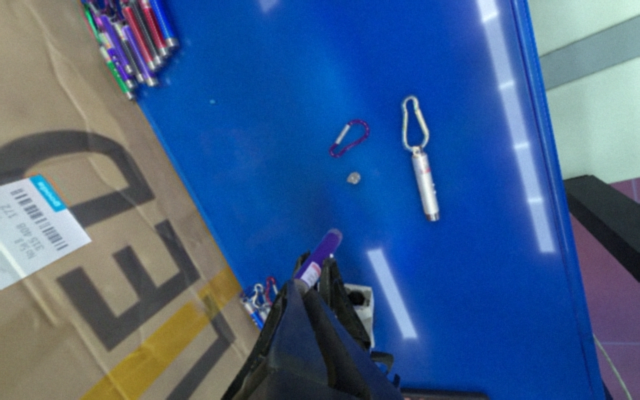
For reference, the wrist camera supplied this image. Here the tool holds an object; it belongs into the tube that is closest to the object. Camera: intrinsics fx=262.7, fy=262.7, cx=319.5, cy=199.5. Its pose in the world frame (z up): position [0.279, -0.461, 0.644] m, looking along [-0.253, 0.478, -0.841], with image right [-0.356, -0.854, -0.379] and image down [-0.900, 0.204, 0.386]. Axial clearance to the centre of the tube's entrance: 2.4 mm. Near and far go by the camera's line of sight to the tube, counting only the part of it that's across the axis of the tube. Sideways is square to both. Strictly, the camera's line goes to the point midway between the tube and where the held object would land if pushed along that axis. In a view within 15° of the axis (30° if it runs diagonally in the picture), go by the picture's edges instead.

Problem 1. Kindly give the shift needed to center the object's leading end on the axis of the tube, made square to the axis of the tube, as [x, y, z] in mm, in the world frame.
[0.0, -0.2, 0.0]
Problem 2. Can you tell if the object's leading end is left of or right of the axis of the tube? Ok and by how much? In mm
0 mm
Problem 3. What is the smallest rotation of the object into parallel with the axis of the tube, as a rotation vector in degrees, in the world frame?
[-23, 11, 0]
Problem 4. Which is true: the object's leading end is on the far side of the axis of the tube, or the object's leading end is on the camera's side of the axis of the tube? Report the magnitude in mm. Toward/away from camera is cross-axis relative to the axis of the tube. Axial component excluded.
0 mm
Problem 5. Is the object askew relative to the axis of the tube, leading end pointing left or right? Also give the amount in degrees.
Left, 23 degrees
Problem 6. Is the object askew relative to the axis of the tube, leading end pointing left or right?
Left
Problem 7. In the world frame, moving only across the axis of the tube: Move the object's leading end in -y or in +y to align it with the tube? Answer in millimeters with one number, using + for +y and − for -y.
0
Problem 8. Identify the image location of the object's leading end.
(297, 289)
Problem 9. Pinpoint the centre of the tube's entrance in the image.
(299, 287)
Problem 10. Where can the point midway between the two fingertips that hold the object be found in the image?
(296, 292)
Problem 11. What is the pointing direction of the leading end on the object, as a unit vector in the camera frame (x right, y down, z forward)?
[-0.05, -0.44, 0.90]
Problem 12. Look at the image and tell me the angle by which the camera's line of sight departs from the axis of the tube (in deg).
50 degrees
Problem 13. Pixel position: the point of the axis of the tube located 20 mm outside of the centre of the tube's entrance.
(282, 312)
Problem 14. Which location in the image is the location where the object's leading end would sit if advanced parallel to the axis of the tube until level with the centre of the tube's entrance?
(299, 287)
